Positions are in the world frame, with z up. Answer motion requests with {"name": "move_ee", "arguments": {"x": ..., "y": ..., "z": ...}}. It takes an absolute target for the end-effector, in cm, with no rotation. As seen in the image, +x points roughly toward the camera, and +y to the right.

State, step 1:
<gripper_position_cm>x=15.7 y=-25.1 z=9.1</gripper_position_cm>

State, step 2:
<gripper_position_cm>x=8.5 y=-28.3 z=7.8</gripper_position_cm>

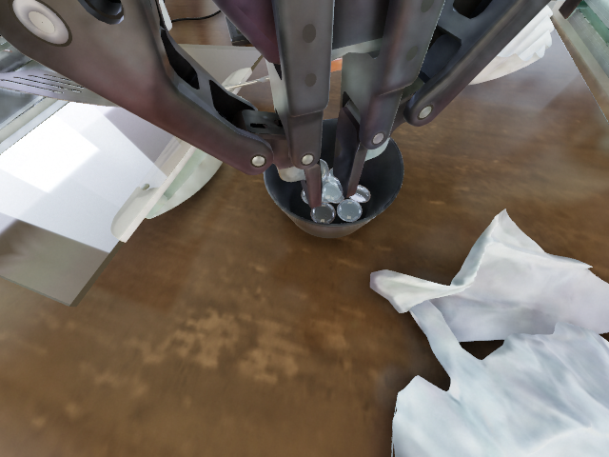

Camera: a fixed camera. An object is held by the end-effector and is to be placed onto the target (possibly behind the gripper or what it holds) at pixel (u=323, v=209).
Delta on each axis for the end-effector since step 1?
x=-7.2 y=-3.2 z=-1.3
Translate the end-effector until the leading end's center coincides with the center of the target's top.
{"name": "move_ee", "arguments": {"x": 8.4, "y": -28.5, "z": 5.5}}
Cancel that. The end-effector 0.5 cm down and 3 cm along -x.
{"name": "move_ee", "arguments": {"x": 5.5, "y": -28.3, "z": 7.3}}
